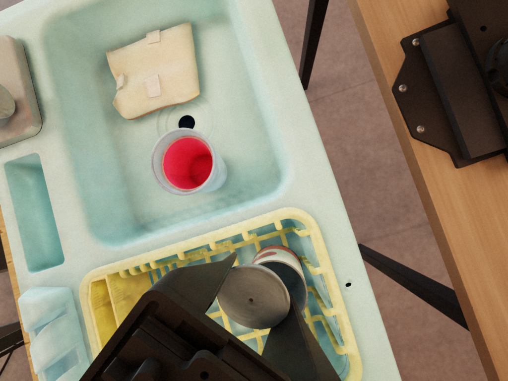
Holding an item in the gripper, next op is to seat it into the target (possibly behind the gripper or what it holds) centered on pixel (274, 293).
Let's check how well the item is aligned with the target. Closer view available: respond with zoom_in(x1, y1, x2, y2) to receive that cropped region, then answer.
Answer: zoom_in(180, 200, 350, 370)
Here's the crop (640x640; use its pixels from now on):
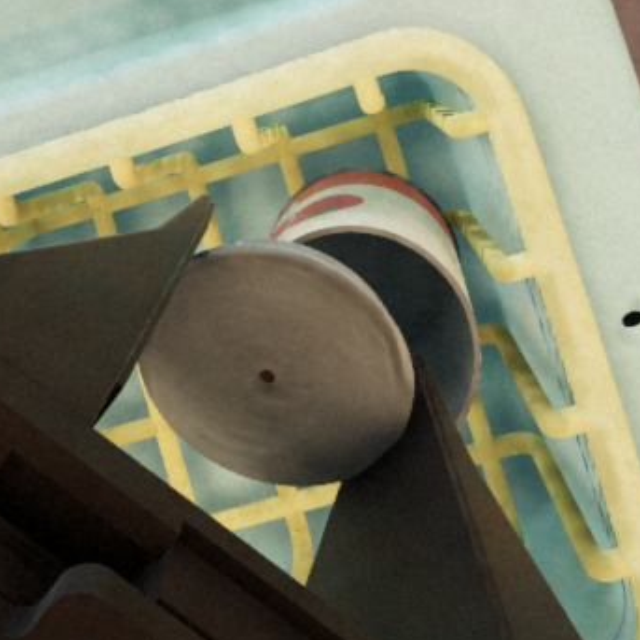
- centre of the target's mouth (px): [354, 350]
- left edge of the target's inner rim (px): [238, 325]
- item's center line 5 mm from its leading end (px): [272, 364]
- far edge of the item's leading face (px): [268, 439]
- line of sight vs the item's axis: 42°
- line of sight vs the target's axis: 20°
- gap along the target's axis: 10.5 mm
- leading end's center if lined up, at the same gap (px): [352, 373]
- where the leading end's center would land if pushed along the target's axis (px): [285, 323]
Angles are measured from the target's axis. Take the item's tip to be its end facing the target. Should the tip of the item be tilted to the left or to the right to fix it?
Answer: The tip should be tilted to the left.
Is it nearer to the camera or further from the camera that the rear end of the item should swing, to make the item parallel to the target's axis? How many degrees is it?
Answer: nearer, 21°
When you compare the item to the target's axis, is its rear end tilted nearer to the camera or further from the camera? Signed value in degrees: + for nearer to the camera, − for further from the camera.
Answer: -21
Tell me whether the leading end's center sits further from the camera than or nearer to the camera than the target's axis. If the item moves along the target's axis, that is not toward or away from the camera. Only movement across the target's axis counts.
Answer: nearer
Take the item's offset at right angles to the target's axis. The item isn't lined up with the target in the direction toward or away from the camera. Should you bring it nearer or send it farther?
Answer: Farther
